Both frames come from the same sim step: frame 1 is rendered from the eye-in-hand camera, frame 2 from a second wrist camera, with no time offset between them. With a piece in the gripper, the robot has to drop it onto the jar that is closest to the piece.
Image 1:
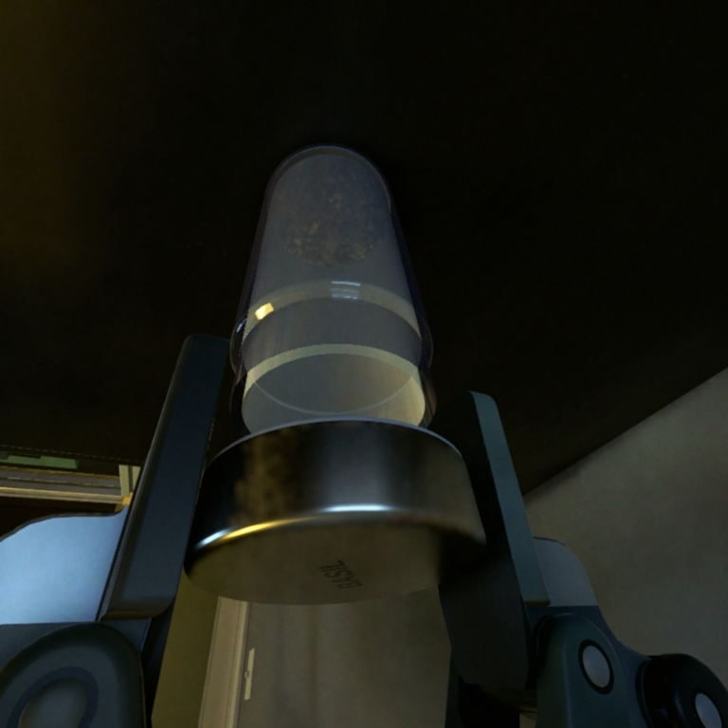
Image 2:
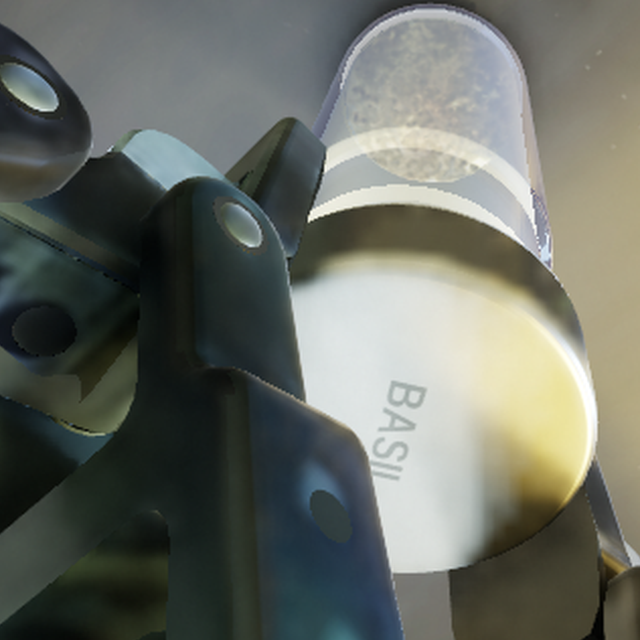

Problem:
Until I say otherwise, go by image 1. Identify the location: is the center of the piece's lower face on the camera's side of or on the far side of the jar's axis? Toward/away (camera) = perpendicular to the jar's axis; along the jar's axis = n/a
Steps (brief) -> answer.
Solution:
Image 1: leading end at [337, 487], jar at [334, 370]
Image 2: leading end at [403, 360], jar at [409, 265]
Let g be the gap along the axis, d the offset away from image 1's camera, and s the offset to the right in image 1
s ≈ 0.1 mm
In image 1 it looks 20.6 mm out along the axis: 0.75 g + 0.67 d = 20.6
In image 2 it looks 11.8 mm out along the axis: 0.53 g - 0.8 d - 0.28 s = 11.8
Solving: g = 25.6 mm, d = 2.1 mm
Answer: far side
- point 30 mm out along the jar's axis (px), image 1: [337, 507]
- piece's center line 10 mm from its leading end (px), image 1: [339, 548]
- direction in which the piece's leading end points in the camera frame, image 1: [-0.08, -0.74, 0.67]
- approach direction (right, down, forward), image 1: [-0.07, -0.73, 0.67]
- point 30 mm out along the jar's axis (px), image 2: [392, 396]
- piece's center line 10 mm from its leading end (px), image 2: [396, 414]
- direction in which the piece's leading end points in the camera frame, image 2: [0.05, -0.46, 0.89]
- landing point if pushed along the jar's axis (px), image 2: [415, 254]
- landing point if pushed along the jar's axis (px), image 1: [334, 377]
